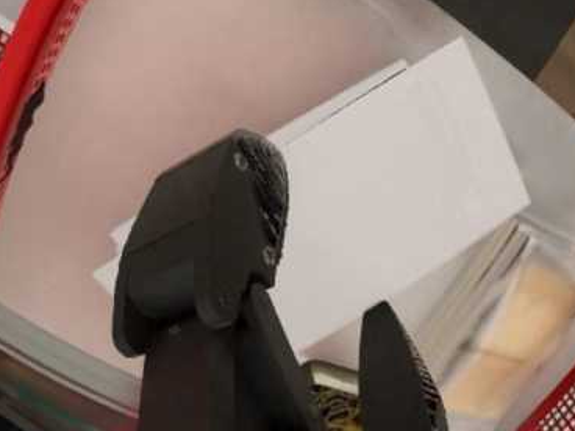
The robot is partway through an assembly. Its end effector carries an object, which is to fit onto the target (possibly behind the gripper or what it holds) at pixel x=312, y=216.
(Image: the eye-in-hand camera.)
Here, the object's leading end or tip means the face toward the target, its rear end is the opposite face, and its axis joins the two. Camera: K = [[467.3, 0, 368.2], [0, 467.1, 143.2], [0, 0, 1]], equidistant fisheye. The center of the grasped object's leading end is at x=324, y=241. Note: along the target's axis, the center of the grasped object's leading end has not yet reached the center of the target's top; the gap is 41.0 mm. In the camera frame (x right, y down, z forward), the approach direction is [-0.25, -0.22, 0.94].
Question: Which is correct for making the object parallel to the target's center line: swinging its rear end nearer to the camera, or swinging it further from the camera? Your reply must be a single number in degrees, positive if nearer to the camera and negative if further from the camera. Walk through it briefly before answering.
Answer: If it were straight, the object would be seen about 26° from end-on
It's seen about 33° from end-on
Its rear end leans 33 - 26 = 7° further from the camera, so its leading end points nearer to the camera
Final answer: +7

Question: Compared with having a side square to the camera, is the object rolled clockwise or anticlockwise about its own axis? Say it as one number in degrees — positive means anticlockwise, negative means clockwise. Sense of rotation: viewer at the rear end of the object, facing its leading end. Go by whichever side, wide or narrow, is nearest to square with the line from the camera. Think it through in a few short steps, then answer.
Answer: Across its leading end, its midline runs from x=161, y=339 to x=500, y=127
Square to the camera, that would run from x=135, y=309 to x=510, y=164
So it's rolled about 13° anticlockwise
Final answer: +13

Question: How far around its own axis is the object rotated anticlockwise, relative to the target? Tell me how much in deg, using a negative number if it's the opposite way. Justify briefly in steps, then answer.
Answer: Across its leading end, its midline runs from x=161, y=339 to x=500, y=127
Matched to the target, that would run from x=162, y=339 to x=499, y=126
So it's rolled about 0°
Final answer: 0

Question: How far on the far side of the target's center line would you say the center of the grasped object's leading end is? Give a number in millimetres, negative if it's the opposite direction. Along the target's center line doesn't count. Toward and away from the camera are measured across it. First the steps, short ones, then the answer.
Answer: Leading end at x=324, y=241, target at x=312, y=216
Gap along the axis ≈ 41.0 mm
Pushed straight on, it lands at x=310, y=207
Its miss has a component of 9.2 px nearer to the camera
Scale that way ≈ 1.89 px/mm
Offset = 9.2 / 1.89 = 4.9 mm
Final answer: -4.9

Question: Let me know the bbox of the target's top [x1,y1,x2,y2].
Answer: [139, 63, 476, 345]

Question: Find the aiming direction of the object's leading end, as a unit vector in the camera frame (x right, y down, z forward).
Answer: [-0.28, -0.33, 0.90]

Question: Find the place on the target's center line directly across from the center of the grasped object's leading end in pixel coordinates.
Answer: x=327, y=251
